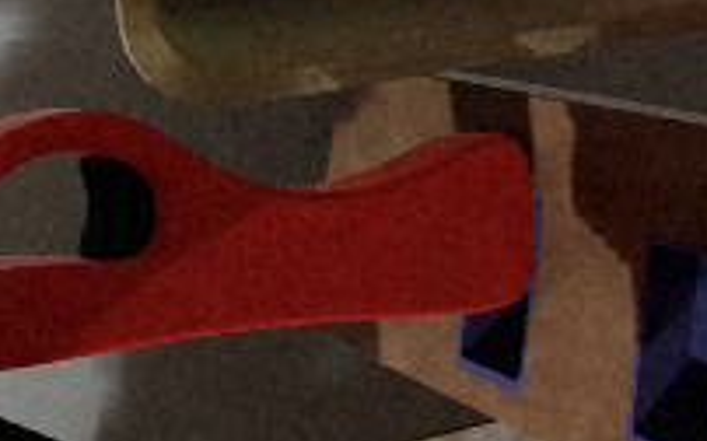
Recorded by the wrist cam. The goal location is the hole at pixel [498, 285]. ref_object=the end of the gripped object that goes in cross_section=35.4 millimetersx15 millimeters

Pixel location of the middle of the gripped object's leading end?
[509, 215]

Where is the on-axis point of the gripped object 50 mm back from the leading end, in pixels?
[348, 224]

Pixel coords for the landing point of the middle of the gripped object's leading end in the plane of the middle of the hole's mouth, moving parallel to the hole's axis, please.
[509, 215]

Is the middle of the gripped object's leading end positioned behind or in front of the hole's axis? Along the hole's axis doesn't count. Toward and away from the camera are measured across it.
in front

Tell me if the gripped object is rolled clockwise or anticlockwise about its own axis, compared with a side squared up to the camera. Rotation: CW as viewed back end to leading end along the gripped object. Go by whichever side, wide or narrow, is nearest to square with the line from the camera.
clockwise

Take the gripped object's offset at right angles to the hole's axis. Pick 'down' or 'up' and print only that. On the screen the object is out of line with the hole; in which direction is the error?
up

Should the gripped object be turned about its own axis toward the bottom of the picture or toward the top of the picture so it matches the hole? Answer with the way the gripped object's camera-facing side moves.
down

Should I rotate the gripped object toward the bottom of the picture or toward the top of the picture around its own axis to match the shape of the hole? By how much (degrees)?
down, 10°

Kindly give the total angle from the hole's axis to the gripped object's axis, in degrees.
1°
